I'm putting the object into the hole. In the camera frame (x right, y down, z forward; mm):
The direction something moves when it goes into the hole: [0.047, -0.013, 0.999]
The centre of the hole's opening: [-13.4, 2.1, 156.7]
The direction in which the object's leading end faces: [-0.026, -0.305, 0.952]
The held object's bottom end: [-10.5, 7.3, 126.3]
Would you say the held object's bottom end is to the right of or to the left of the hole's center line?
Right
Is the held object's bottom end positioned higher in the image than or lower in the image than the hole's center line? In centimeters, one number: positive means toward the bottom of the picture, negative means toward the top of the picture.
+0.48
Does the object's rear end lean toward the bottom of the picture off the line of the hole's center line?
Yes
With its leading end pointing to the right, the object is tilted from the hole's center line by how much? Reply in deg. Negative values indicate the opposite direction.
-4
